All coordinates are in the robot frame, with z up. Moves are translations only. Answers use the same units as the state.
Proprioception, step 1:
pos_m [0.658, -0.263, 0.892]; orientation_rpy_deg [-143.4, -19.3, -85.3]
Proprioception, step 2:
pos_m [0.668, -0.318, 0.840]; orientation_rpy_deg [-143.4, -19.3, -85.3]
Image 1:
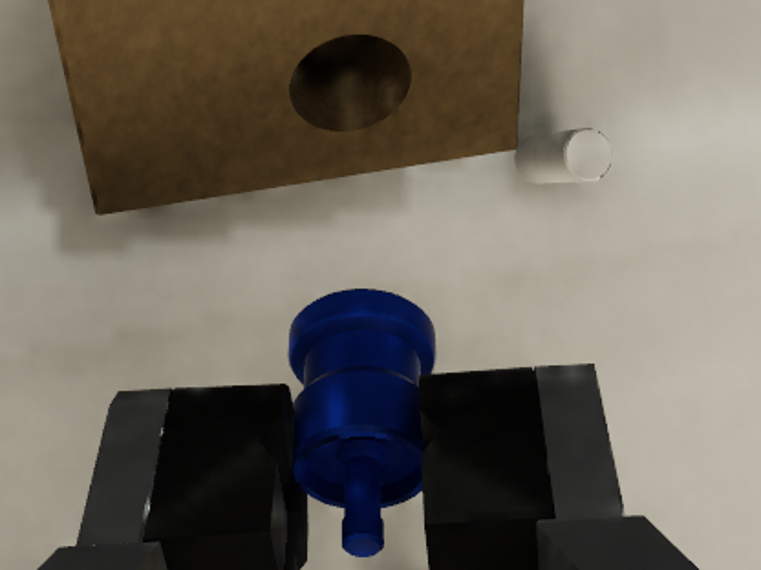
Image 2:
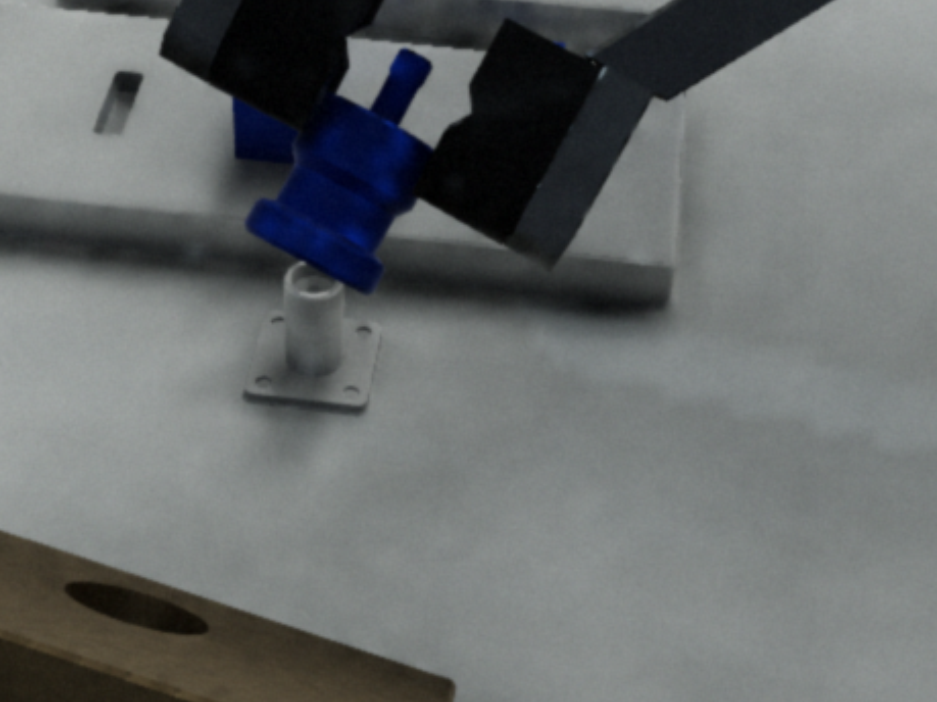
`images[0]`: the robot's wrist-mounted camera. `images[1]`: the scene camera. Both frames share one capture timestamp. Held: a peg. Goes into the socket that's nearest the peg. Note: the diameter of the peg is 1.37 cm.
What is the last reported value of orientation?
[-143.4, -19.3, -85.3]
